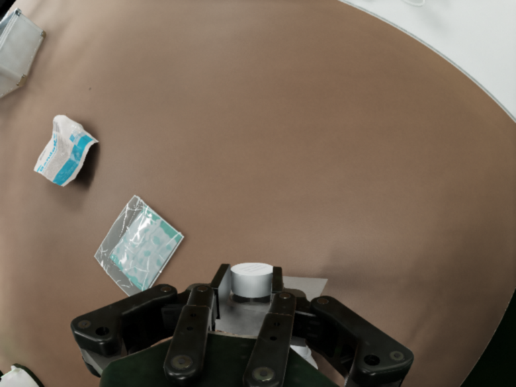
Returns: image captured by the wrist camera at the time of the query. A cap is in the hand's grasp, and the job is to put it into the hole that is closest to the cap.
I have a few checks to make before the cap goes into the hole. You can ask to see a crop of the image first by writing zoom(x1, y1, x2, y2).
zoom(210, 230, 310, 330)
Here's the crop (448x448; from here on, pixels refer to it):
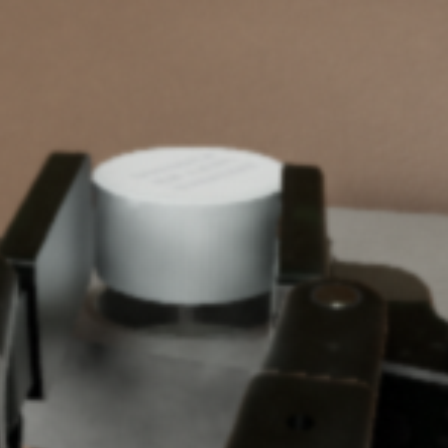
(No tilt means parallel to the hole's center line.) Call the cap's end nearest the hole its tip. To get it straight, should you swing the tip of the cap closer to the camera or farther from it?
closer
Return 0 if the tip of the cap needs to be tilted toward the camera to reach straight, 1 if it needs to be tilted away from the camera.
0
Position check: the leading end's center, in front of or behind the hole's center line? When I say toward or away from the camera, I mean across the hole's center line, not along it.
in front
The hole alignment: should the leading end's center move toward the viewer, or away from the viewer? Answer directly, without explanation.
away
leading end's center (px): (193, 266)
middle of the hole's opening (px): (190, 302)
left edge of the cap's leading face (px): (95, 265)
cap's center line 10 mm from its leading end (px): (193, 206)
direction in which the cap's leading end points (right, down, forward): [0.00, 1.00, -0.03]
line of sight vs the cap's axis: 68.8 degrees
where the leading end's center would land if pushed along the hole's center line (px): (193, 320)
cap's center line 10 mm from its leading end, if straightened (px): (192, 205)
